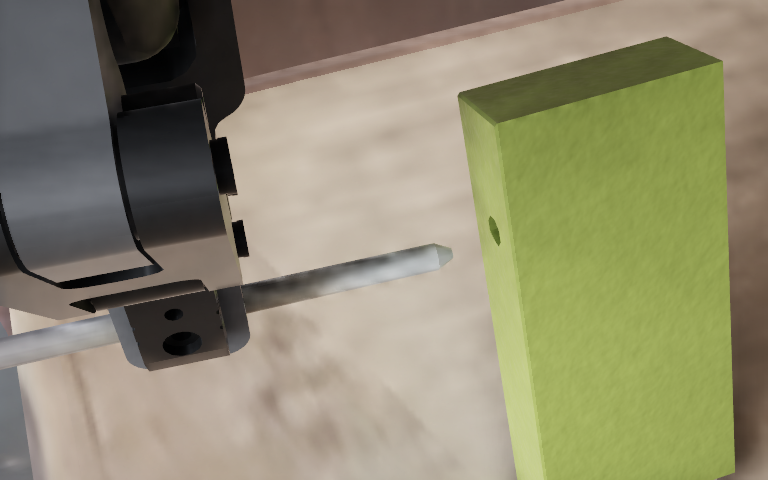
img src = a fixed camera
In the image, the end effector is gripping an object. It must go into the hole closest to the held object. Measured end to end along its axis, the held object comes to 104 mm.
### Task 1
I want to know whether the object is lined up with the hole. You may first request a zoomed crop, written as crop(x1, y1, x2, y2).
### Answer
crop(290, 150, 530, 390)
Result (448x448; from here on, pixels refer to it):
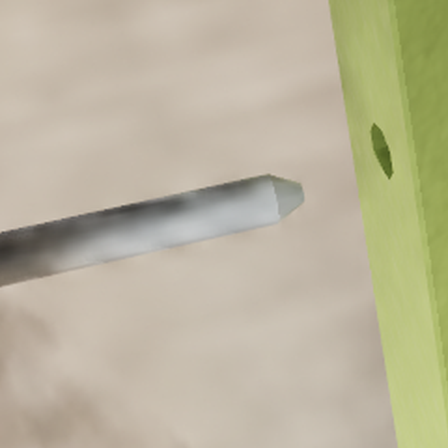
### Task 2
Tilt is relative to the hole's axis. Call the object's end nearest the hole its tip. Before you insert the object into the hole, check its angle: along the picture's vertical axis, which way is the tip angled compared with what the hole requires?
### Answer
Down
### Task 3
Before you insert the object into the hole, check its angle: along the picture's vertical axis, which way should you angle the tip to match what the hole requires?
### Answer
Up
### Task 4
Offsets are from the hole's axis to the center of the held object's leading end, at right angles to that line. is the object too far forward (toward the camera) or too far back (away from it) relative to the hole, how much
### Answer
too far forward, 1 mm
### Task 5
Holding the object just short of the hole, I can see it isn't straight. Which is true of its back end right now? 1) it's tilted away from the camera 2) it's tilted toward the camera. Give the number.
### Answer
1
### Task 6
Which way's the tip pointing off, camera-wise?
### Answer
Toward the camera.
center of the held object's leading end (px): (302, 192)
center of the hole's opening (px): (381, 151)
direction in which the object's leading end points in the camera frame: [0.97, -0.21, 0.10]
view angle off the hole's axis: 75°
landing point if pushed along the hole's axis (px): (389, 166)
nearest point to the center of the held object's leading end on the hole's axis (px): (294, 176)
